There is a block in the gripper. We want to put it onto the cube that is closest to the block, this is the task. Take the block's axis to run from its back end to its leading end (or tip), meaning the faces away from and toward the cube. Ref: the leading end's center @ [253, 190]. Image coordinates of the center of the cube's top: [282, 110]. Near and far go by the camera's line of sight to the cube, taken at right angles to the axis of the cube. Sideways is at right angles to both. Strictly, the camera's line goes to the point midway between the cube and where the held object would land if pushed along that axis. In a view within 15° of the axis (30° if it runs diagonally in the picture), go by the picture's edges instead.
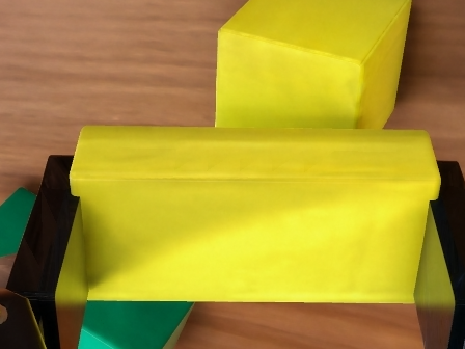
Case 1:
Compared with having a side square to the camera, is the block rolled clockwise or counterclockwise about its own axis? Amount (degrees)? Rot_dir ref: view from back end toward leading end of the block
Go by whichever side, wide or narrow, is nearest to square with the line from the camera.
2° clockwise
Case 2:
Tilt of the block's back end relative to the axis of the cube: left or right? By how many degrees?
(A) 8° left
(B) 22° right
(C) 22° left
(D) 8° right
B
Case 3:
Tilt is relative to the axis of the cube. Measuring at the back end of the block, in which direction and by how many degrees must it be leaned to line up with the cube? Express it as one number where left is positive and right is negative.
+22°
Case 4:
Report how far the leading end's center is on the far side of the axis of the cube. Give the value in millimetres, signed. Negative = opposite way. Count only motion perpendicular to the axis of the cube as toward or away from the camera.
7.8
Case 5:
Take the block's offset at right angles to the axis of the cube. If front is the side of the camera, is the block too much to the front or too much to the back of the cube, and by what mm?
Too much to the back, 7.8 mm.
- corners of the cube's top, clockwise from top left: [212, 24], [364, 61], [349, 192], [212, 152]
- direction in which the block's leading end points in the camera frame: [0.00, -0.58, 0.82]
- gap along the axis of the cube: 14.0 mm
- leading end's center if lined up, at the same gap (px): [252, 150]
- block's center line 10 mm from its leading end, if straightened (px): [230, 222]
